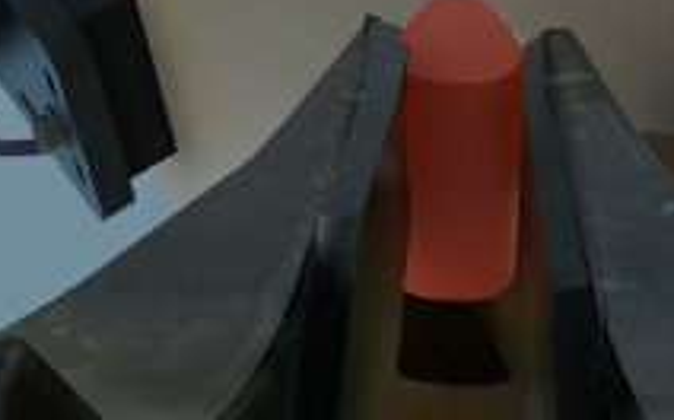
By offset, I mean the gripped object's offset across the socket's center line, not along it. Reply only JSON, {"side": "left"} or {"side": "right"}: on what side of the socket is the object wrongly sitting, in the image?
{"side": "left"}

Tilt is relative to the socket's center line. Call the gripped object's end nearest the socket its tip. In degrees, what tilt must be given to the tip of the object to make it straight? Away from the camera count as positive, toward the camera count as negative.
+9.9°

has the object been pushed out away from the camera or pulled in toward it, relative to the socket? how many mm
pushed out away from the camera, 3 mm

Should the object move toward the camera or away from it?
toward

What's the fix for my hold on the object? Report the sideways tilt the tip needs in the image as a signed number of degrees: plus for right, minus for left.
-7.2°

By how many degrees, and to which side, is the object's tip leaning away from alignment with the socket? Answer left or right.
7.2 degrees, right

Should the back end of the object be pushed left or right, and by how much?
Right, 7.2°
